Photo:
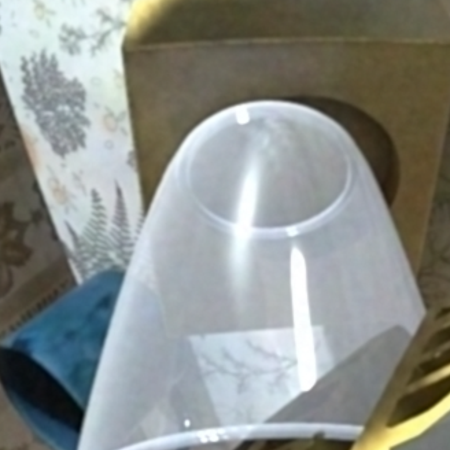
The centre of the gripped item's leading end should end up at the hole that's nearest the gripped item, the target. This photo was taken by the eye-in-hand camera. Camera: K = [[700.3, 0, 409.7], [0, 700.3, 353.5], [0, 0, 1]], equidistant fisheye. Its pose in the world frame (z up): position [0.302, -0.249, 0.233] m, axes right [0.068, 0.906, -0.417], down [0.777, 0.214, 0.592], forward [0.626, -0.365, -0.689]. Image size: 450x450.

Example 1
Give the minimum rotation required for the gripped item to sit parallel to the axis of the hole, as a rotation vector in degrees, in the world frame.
[-4, -4, 4]

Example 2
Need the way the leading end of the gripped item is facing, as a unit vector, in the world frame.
[-0.34, -0.49, -0.80]

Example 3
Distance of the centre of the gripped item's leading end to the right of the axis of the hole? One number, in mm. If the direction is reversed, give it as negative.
-7.5

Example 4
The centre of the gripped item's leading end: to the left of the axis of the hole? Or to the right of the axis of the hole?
left

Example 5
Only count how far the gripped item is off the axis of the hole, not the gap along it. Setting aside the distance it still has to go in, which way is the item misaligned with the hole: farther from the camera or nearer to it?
Nearer

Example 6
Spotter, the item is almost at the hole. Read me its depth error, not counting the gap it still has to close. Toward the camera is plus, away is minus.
+9.0 mm

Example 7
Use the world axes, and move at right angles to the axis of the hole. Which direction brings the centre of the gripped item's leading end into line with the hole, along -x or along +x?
+x

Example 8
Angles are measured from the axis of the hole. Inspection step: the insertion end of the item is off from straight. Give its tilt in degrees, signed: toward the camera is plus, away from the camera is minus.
6°

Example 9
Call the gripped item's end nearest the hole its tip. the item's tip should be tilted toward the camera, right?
no

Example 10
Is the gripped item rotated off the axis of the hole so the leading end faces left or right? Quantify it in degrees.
4 degrees right

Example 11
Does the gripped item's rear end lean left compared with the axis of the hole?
yes
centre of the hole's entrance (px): (297, 185)
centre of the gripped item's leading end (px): (268, 172)
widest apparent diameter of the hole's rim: 210 px
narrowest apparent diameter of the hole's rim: 163 px
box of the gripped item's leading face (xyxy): [175, 98, 360, 234]
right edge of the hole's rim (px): (400, 173)
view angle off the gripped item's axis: 43 degrees
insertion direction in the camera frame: [-0.20, -0.78, 0.59]
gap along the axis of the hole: 4.2 mm
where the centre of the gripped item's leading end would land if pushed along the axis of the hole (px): (267, 163)
